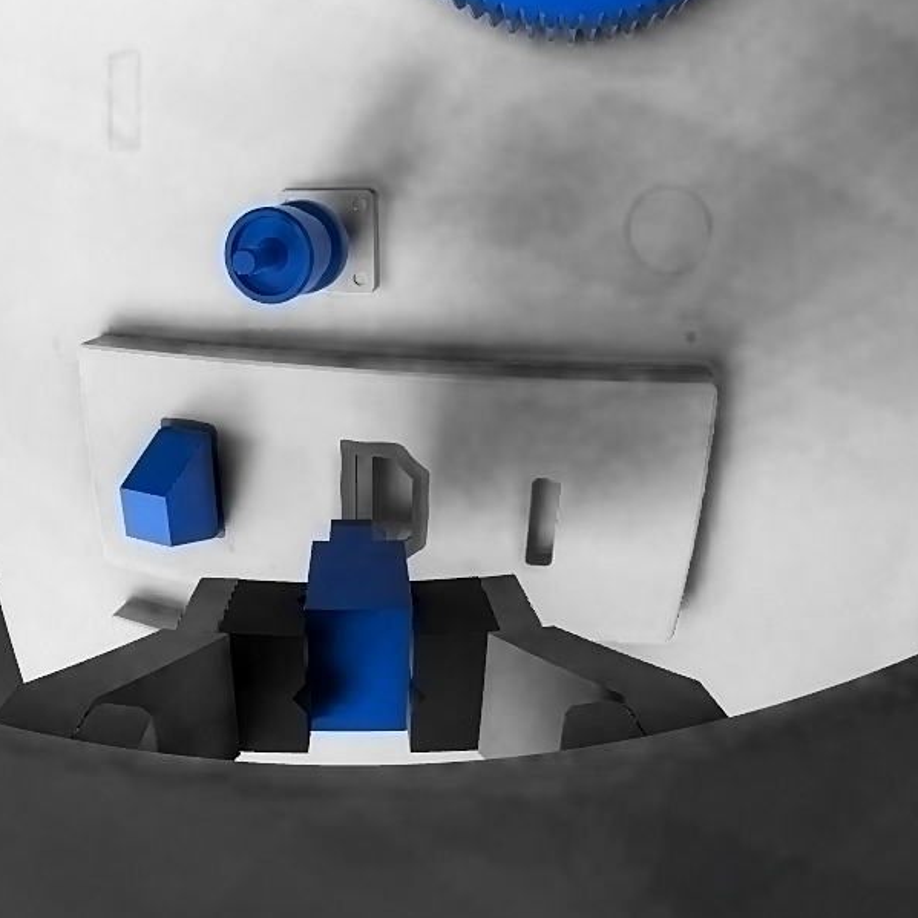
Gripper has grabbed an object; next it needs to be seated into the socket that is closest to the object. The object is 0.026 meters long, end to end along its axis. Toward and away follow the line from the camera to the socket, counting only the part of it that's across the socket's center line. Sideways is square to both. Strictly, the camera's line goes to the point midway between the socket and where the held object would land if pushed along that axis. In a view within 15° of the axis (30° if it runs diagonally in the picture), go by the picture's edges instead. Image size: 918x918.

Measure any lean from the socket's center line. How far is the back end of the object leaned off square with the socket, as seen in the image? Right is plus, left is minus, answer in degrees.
15°
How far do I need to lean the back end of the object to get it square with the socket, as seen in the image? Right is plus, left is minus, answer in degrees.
-15°
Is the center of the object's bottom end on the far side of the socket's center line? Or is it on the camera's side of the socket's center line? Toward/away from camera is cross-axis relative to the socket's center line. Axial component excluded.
Far side
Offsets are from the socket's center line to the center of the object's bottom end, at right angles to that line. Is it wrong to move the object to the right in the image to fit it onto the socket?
Yes
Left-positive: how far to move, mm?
1.1 mm
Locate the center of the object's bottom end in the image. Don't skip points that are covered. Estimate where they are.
[358, 564]
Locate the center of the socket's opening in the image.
[383, 506]
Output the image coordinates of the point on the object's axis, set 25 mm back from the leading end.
[358, 670]
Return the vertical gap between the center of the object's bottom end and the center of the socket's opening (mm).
15.8 mm
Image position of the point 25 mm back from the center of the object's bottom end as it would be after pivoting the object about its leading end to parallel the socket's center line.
[301, 664]
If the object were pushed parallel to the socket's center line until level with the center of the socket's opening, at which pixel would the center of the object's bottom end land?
[384, 518]
